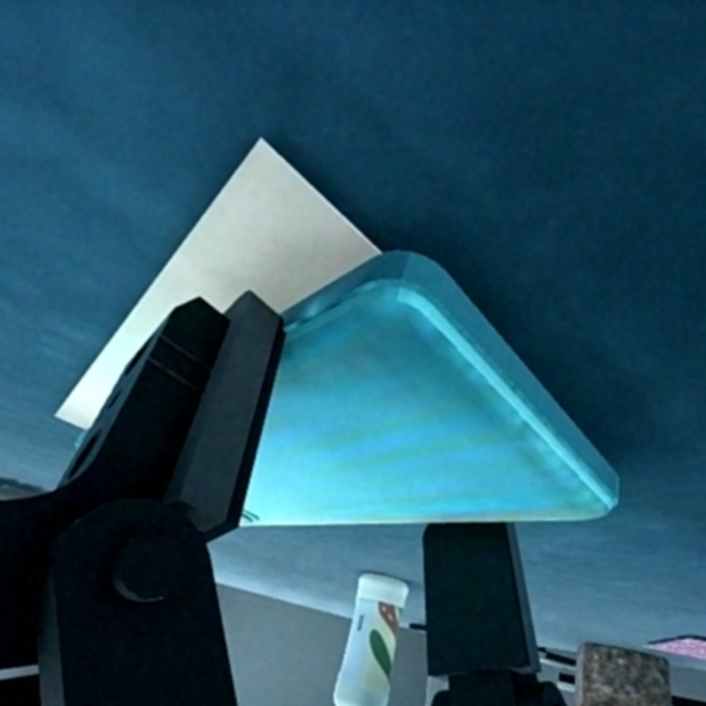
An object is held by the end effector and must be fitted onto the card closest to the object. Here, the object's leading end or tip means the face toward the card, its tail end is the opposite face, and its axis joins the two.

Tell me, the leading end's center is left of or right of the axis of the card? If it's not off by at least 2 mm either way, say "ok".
ok

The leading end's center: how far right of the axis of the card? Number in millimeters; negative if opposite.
1

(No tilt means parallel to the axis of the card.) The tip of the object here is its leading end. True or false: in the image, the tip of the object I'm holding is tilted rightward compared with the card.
True

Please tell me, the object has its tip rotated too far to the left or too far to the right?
Too far to the right.

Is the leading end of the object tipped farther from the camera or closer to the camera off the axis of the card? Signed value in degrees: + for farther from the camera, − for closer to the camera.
0

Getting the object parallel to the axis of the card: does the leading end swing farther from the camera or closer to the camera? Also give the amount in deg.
0°
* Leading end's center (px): (266, 451)
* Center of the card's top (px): (269, 438)
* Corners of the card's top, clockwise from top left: (232, 85), (609, 472), (276, 511), (53, 416)
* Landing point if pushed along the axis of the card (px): (271, 439)
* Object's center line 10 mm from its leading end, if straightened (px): (256, 484)
